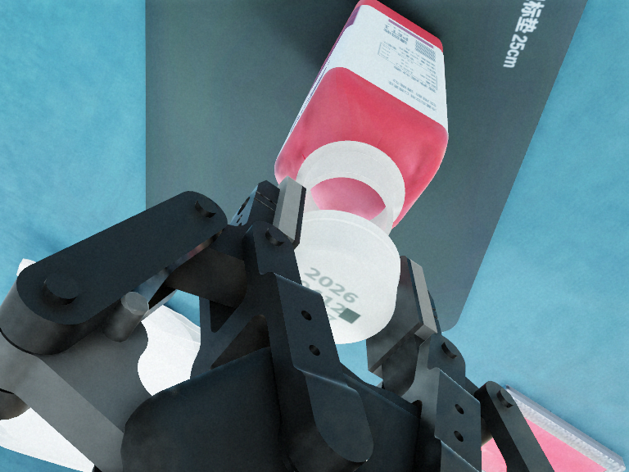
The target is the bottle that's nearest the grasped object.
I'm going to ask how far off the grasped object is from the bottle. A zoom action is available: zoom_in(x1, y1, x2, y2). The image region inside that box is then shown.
zoom_in(260, 100, 490, 330)
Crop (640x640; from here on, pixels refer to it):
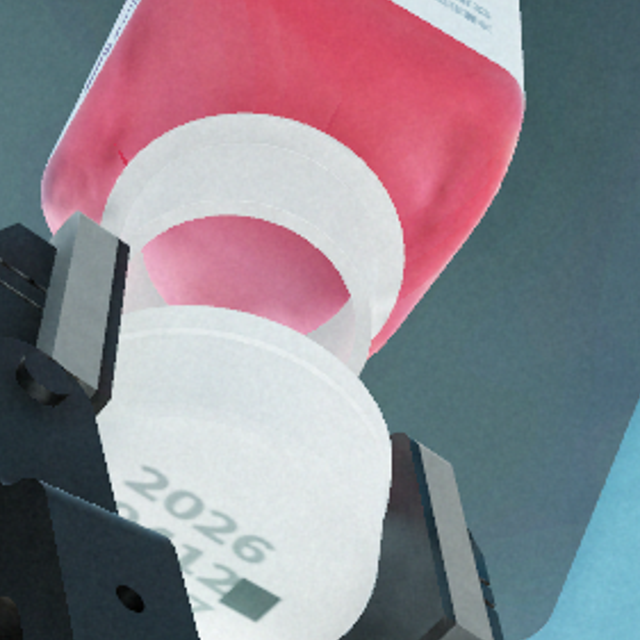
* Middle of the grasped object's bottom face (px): [208, 448]
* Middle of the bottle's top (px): [233, 323]
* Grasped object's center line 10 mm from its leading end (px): [194, 511]
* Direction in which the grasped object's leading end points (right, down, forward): [0.18, -0.64, 0.75]
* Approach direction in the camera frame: [0.16, -0.55, 0.82]
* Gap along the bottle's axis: 26.1 mm
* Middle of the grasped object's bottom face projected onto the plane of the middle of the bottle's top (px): [235, 324]
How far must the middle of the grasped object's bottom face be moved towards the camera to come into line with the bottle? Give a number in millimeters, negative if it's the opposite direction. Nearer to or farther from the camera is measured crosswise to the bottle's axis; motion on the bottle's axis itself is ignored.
0.1
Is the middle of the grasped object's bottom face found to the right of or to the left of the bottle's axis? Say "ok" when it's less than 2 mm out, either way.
ok
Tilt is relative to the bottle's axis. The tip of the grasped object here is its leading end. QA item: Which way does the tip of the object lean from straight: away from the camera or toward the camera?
The tip leans 7° toward the camera.
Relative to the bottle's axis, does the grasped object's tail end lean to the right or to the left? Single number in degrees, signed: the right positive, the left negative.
0
